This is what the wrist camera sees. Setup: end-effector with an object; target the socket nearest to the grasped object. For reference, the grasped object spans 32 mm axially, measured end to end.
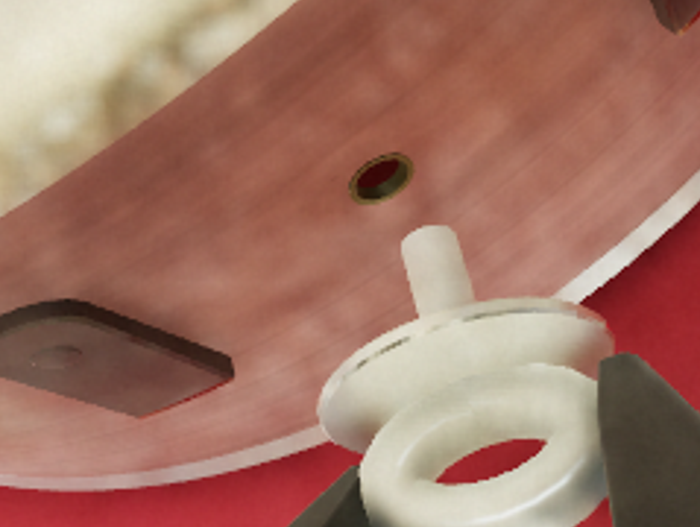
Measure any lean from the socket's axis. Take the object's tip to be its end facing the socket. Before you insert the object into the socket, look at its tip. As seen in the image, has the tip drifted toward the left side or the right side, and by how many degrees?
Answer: The right side, 12 degrees
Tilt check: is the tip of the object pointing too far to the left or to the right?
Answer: right
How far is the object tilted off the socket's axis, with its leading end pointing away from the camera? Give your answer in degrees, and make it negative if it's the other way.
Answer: 4
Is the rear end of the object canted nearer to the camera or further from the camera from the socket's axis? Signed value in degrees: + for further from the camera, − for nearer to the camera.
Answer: -4
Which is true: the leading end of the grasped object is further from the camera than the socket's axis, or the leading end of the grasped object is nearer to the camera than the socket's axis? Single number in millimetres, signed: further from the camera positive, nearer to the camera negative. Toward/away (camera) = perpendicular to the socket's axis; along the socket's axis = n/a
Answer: -8.0
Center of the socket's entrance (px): [382, 181]
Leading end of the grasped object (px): [428, 242]
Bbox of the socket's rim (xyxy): [356, 161, 408, 200]
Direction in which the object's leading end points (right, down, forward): [-0.26, -0.84, 0.48]
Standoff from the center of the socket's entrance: 14.5 mm
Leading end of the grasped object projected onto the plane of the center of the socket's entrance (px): [368, 138]
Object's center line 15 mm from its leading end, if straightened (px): [499, 365]
